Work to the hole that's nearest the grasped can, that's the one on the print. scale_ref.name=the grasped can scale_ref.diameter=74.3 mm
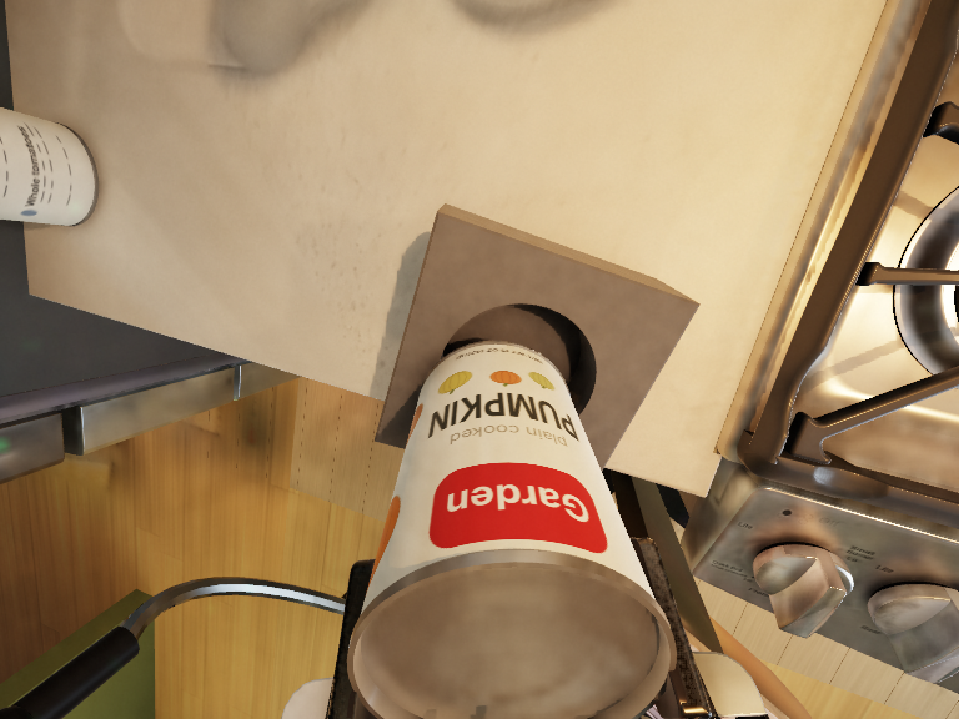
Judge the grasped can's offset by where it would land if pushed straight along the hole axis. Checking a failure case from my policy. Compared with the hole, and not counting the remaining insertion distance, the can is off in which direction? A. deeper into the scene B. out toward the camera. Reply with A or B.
A
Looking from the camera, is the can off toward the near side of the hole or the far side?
Far side
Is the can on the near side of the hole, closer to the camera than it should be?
No
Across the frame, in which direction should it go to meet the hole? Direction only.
right
